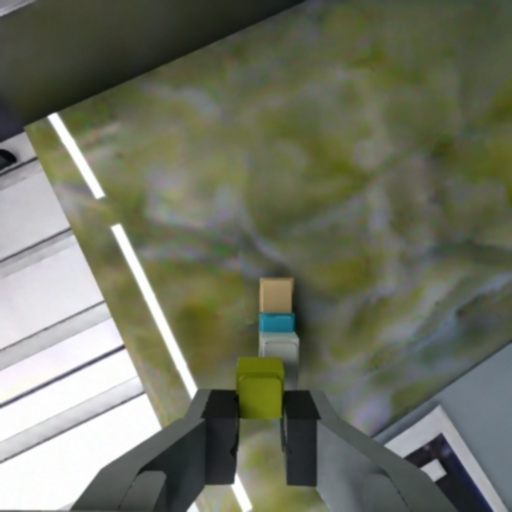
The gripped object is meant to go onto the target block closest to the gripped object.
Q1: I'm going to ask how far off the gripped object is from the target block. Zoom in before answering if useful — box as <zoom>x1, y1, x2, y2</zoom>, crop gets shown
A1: <zoom>210, 330, 330, 450</zoom>
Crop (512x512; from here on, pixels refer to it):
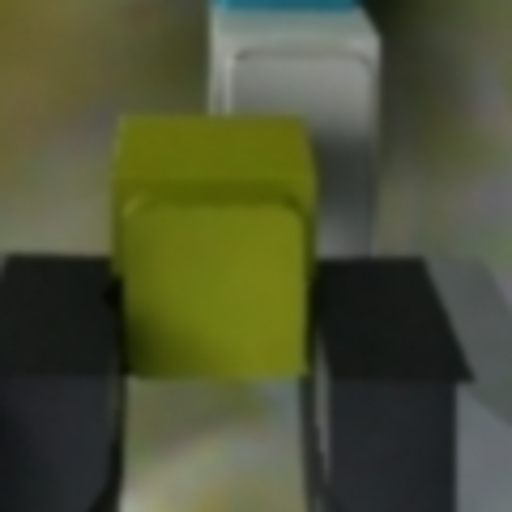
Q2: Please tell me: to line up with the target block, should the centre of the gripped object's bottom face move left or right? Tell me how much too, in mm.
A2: right, 8.0 mm
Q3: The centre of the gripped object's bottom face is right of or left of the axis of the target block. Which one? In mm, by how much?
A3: left, 8.0 mm
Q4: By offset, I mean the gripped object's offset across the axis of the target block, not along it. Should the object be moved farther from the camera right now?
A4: Yes
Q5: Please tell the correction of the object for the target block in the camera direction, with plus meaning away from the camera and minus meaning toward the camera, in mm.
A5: +1.2 mm
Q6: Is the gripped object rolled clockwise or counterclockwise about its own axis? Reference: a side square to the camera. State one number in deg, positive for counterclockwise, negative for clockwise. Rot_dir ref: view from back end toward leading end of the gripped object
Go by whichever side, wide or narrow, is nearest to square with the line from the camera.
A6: -1
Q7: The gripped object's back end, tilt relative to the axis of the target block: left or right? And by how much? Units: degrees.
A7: left, 1 degree
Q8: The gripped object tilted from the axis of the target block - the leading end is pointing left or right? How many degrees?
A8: right, 1 degree
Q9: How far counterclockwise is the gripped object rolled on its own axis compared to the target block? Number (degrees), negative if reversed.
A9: 1
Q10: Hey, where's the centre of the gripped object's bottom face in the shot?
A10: (212, 202)
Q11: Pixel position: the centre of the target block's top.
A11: (298, 173)
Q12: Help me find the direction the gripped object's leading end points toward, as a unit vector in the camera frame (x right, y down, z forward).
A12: [0.00, -0.05, 1.00]
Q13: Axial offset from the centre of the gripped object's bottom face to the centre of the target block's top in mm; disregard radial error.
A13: 5.5 mm
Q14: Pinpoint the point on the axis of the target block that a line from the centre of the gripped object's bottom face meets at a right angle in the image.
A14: (305, 203)
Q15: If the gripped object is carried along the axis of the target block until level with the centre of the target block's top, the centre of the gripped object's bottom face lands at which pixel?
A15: (211, 172)
